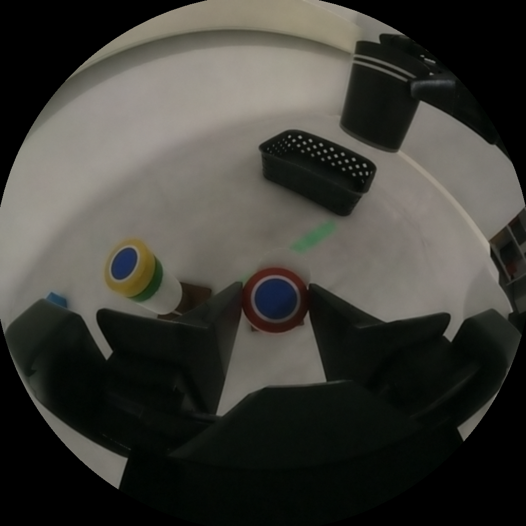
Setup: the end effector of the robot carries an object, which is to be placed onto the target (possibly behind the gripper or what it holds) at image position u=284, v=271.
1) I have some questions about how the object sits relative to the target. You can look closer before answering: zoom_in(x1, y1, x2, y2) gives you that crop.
zoom_in(160, 170, 390, 400)
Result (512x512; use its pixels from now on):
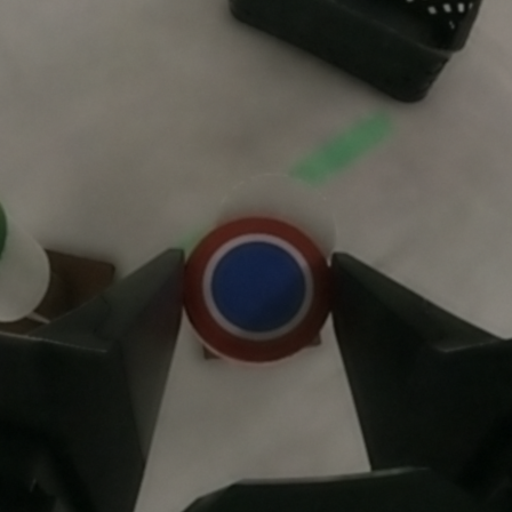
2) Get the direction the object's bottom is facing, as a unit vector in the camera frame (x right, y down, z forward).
[-0.02, 0.44, 0.90]
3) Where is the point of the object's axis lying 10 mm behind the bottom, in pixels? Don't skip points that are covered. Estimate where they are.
x=257, y=288
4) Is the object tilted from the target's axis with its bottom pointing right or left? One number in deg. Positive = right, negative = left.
0
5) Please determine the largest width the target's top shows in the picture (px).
125 px
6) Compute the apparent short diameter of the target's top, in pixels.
113 px
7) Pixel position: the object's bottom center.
x=254, y=297
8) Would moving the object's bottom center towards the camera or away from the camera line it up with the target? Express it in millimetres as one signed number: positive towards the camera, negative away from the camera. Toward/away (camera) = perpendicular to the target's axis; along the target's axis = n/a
-25
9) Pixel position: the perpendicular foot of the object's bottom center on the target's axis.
x=277, y=224
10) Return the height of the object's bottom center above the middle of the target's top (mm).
2 mm
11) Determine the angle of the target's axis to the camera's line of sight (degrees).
25°
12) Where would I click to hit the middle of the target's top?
x=277, y=226
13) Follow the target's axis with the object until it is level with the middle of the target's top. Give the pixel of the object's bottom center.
x=254, y=298
